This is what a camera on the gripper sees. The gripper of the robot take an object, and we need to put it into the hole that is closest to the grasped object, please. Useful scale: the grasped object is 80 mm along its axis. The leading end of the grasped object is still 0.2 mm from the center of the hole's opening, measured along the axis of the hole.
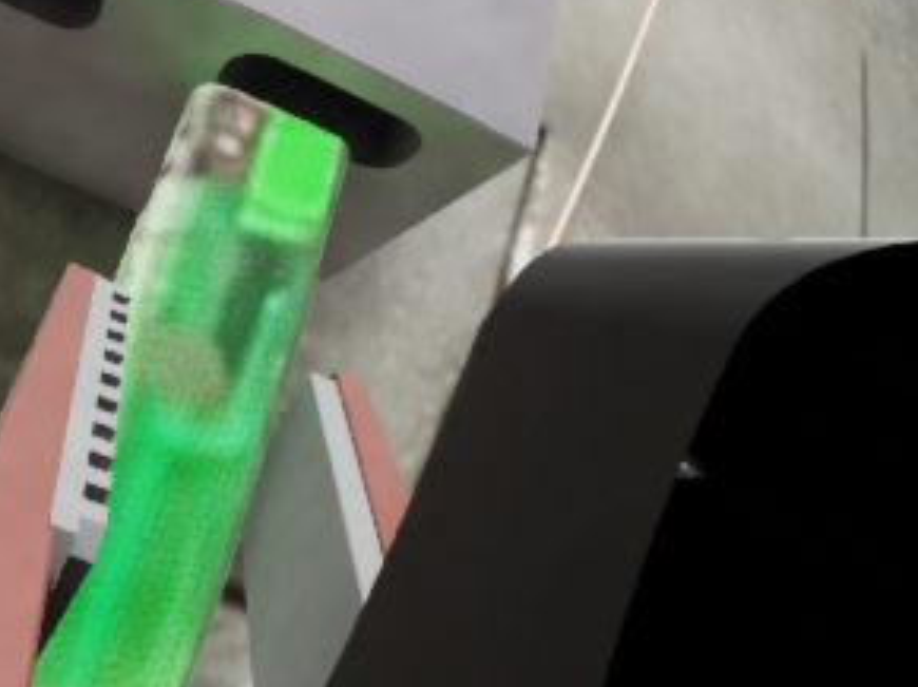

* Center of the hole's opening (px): (318, 113)
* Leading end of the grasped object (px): (268, 127)
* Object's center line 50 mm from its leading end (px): (140, 507)
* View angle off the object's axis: 61 degrees
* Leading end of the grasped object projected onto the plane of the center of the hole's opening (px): (269, 126)
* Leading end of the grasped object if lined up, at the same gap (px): (318, 115)
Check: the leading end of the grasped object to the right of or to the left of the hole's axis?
Left
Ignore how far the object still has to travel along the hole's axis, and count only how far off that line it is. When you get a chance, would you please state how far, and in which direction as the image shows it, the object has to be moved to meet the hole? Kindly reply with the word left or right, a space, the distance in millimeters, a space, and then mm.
right 5.4 mm
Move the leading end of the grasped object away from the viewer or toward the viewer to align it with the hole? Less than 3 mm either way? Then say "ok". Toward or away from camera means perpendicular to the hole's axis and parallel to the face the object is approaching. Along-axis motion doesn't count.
Toward
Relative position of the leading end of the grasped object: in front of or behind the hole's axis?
Behind
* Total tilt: 1 degree
